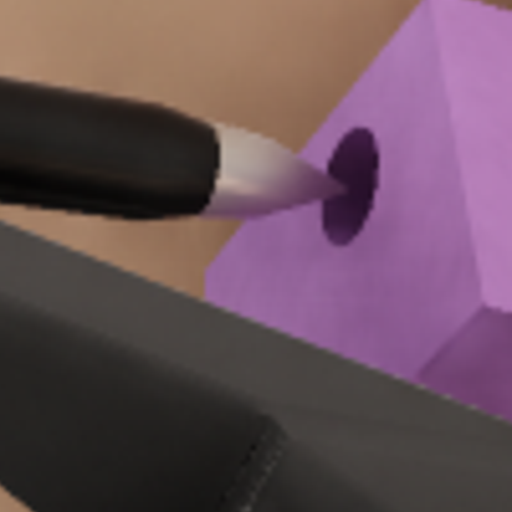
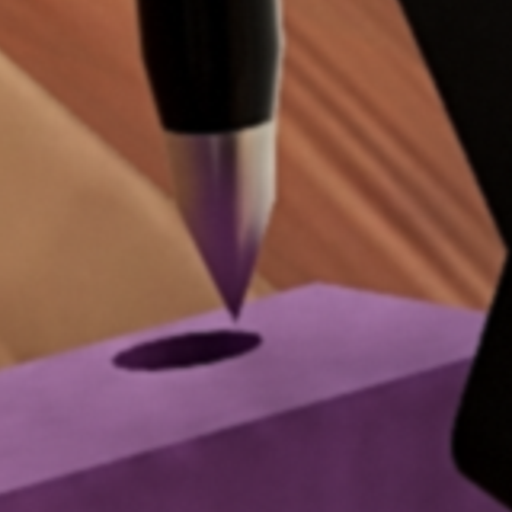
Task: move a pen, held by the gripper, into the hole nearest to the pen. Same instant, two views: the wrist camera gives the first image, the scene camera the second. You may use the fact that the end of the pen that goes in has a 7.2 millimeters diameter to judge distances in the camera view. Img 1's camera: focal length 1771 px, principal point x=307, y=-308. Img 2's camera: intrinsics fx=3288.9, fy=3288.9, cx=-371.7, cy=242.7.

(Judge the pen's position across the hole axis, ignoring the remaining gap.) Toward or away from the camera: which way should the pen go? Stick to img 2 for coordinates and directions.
Away from the camera

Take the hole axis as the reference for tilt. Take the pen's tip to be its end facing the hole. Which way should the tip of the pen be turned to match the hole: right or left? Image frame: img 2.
Right

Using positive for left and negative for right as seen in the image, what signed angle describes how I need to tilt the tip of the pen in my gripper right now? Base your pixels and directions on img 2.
-3.5°

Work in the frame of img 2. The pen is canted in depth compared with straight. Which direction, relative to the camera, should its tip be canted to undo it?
Toward the camera

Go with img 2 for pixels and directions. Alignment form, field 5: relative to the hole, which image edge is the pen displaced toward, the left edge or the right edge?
Right edge
